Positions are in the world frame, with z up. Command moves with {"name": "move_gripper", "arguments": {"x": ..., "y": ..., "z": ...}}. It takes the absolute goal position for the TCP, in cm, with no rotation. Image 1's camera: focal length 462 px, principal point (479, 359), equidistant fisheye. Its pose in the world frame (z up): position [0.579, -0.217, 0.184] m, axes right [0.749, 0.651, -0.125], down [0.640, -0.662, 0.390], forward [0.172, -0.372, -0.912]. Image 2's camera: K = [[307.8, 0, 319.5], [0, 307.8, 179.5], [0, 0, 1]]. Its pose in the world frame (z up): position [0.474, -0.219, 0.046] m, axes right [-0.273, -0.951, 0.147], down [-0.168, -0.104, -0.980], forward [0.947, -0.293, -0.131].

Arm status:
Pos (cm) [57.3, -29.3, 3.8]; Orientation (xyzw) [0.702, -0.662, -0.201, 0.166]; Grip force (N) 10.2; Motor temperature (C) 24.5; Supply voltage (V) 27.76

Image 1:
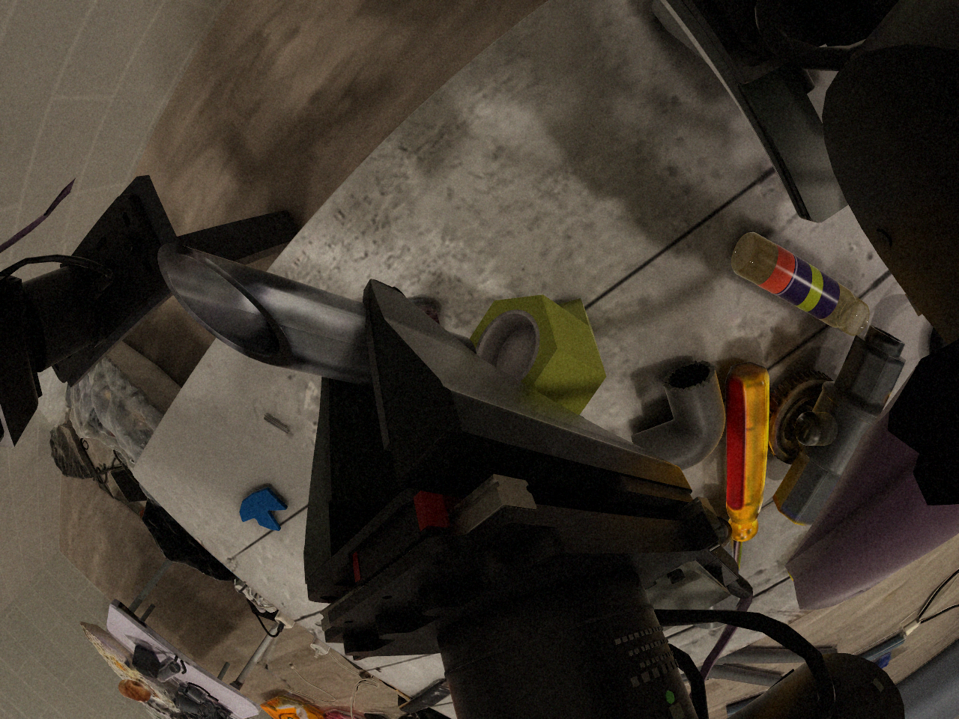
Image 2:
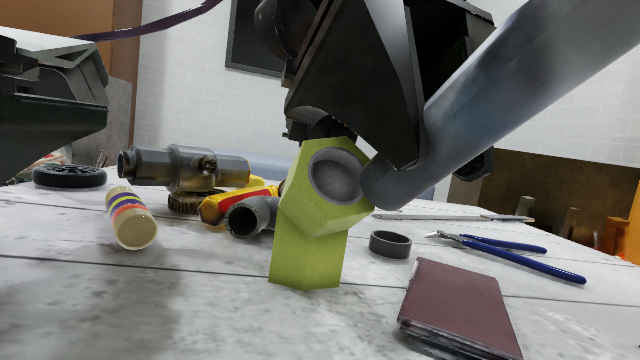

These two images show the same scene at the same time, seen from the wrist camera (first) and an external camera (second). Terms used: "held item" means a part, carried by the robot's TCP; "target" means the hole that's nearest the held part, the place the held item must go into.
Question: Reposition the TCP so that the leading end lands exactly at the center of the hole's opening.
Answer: {"name": "move_gripper", "arguments": {"x": 58.1, "y": -27.3, "z": 4.0}}
